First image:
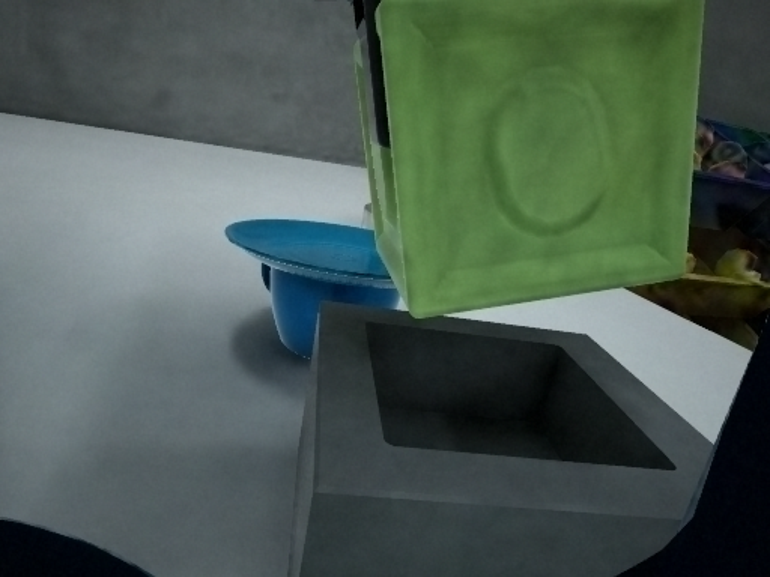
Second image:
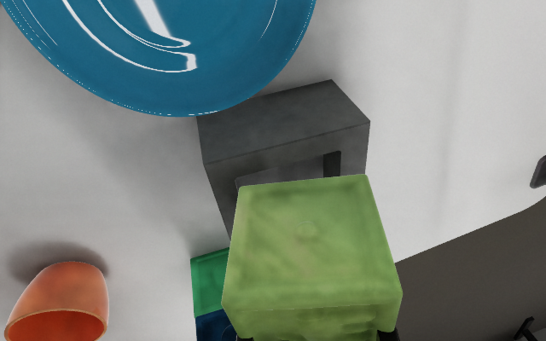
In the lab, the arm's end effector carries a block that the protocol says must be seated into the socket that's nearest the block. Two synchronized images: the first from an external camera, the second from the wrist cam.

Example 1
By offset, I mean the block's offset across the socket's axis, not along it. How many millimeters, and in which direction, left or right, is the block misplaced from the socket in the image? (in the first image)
4 mm, left
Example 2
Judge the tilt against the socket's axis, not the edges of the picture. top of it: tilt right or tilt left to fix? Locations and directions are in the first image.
right
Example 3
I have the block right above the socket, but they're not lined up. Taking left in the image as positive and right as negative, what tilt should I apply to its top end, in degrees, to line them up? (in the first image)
-15°
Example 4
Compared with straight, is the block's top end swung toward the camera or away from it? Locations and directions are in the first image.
The top end is swung toward the camera.
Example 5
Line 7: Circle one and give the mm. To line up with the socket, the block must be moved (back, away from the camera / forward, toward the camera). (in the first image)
Forward, toward the camera, 11 mm
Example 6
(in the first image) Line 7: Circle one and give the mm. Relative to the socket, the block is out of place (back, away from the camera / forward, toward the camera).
Back, away from the camera, 11 mm
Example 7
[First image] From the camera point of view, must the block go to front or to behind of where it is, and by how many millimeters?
To front, 11 mm
